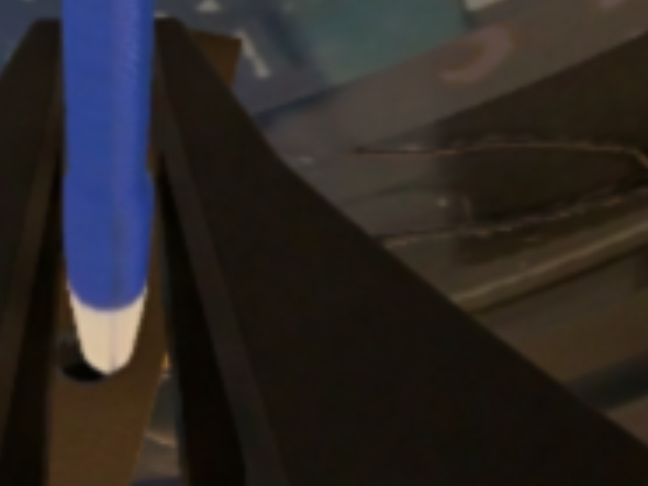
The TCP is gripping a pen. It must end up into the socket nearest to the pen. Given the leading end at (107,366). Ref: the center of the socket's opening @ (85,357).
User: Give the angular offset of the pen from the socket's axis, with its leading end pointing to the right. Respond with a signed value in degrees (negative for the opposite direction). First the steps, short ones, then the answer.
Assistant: Leading end at (107,366)
50 mm back along its center line: (107,229)
If it were straight, that would be at (131,229)
The difference has a component of 23.6 px to the left
At about 7.37 px/mm, that's 23.6 / 7.37 = 3.2 mm
Its back end leans asin(3.2 / 50) = 4° that way, so its leading end points to the right
=> 4
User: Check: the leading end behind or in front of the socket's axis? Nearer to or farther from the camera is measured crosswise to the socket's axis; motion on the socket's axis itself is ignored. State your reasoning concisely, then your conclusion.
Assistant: Leading end at (107,366), socket at (85,357)
Gap along the axis ≈ 0.3 mm
Pushed straight in, it lands at (107,366)
Its miss has a component of 6.8 px toward the viewer
Scale that way ≈ 4.76 px/mm
Offset = 6.8 / 4.76 = 1.4 mm
=> in front
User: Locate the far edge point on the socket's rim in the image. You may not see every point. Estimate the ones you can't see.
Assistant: (89,332)
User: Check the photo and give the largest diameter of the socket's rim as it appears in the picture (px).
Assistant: 60
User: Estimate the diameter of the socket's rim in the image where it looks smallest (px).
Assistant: 49
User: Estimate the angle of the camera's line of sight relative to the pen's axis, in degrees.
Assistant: 23
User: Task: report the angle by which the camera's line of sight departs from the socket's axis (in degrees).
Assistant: 24
